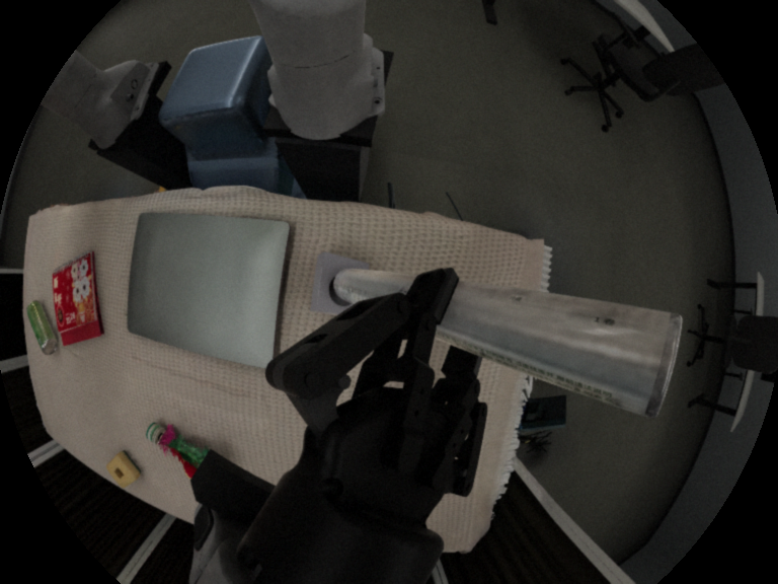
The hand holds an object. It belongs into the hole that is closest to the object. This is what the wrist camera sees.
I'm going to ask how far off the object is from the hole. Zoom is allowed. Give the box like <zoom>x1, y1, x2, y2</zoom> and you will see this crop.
<zoom>310, 220, 430, 340</zoom>
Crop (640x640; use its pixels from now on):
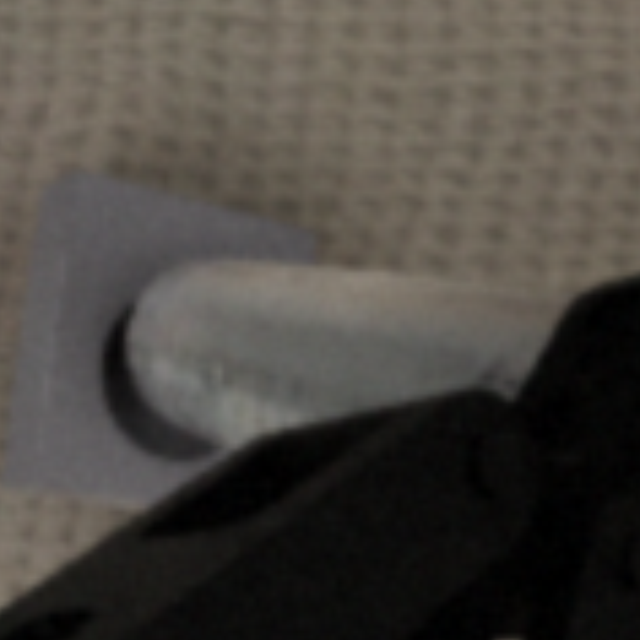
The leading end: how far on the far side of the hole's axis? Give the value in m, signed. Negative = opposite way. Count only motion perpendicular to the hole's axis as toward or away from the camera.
0.004
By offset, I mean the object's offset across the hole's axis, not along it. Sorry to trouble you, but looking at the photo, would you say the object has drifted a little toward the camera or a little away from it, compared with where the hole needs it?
away
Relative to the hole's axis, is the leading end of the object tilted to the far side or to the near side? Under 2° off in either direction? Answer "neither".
Far side
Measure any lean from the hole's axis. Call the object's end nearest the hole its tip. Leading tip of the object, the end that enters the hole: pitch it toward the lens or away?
Toward the lens
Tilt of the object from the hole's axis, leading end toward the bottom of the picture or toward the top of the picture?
Up
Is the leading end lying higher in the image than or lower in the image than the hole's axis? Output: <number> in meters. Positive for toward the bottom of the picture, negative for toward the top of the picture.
-0.005
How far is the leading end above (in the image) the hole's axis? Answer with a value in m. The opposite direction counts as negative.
0.005
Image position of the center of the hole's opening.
(180, 375)
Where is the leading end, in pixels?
(204, 343)
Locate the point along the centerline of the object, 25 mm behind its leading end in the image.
(247, 354)
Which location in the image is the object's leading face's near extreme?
(125, 362)
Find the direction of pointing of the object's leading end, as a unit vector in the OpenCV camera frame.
[-0.49, -0.12, 0.87]
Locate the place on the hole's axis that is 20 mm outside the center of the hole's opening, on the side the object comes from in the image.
(221, 364)
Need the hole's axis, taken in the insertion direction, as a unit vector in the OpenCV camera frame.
[-0.58, 0.11, 0.81]
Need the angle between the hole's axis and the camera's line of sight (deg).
27.0
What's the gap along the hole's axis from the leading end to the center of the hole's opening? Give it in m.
Can't tell exactly from this far: probably 0.000 to 0.015 m. A closer look would settle it.
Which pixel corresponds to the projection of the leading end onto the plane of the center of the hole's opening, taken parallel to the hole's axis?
(187, 348)
